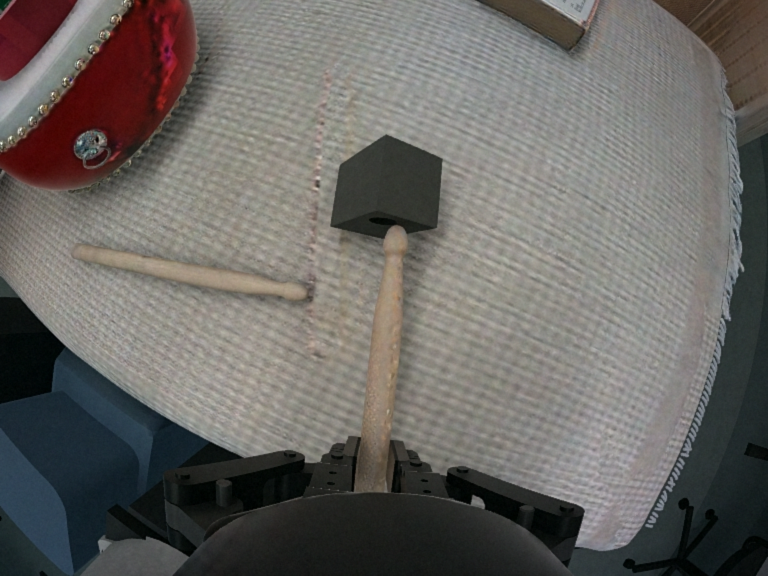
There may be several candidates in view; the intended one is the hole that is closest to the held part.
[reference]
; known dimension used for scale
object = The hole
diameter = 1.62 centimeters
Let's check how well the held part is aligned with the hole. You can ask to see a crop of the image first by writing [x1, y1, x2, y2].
[330, 190, 470, 330]
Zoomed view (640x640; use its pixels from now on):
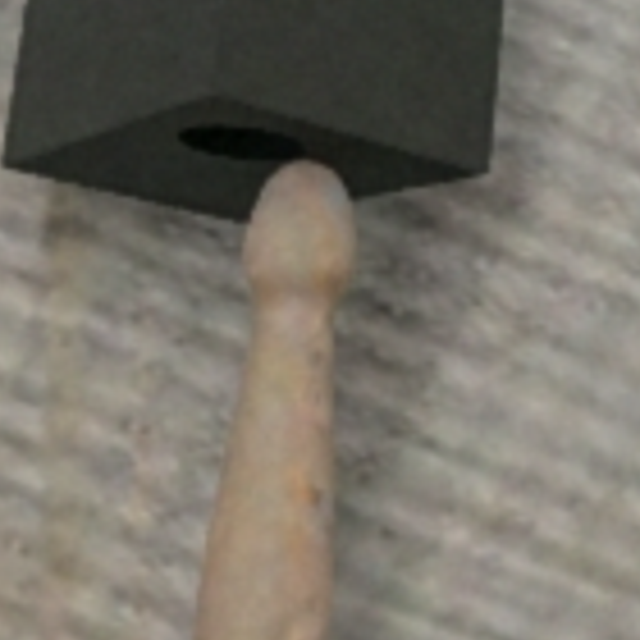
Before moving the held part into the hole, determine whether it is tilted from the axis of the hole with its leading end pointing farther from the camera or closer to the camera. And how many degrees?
farther, 7°
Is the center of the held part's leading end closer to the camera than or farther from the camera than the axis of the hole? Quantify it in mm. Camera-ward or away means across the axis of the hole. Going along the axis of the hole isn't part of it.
Unclear from this view: somewhere between 7 mm closer and 3 mm farther. I'd look again from closer, or from another side.
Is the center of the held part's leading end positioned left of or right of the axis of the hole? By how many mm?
right, 8 mm
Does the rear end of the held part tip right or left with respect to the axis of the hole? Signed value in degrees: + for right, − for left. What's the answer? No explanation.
1
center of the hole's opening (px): (243, 144)
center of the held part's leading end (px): (309, 165)
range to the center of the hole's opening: 19.5 cm
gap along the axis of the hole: 2 mm
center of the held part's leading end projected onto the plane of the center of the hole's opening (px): (311, 146)
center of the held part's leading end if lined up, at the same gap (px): (240, 162)
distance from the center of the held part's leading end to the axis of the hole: 9 mm
